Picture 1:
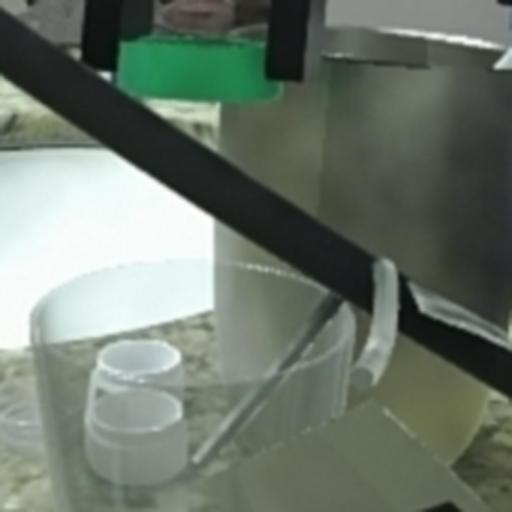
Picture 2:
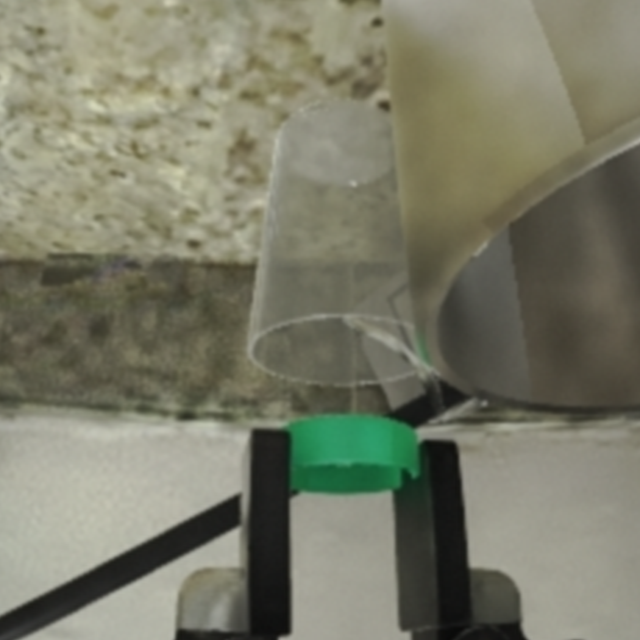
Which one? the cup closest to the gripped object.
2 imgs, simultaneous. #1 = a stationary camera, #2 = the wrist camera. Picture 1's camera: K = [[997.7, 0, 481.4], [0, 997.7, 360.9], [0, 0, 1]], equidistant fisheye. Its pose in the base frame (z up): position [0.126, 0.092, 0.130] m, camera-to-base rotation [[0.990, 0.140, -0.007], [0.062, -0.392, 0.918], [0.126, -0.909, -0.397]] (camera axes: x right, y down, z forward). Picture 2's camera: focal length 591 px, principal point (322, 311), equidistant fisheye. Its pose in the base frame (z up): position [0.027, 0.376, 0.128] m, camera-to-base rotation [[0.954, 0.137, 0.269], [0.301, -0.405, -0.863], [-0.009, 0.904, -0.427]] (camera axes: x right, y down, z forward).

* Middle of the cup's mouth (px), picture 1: (192, 312)
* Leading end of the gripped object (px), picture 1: (199, 93)
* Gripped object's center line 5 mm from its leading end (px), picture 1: (200, 65)
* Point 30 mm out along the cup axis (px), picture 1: (198, 126)
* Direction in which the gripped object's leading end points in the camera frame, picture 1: [-0.11, 0.93, 0.34]
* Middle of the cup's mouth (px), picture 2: (343, 355)
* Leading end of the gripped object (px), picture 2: (344, 436)
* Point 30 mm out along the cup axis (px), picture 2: (344, 464)
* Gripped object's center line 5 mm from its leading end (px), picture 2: (345, 459)
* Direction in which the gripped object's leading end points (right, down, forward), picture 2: [0.01, -0.87, 0.48]
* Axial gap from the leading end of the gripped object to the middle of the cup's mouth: 30.0 mm
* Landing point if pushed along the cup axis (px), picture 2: (344, 306)
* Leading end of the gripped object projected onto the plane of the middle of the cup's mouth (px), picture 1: (192, 251)

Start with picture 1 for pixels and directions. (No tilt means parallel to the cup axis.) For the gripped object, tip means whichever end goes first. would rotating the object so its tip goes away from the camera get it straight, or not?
yes

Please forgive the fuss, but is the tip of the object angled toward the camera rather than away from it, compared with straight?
Yes

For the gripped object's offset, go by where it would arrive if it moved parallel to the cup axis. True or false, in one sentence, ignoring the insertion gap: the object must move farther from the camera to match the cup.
False, it must not move farther from the camera.

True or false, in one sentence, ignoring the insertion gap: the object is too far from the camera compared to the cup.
True, it is too far from the camera.

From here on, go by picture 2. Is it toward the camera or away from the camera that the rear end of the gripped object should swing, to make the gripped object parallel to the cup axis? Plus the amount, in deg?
Away, 4 degrees

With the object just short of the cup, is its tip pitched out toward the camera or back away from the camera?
Back away from the camera
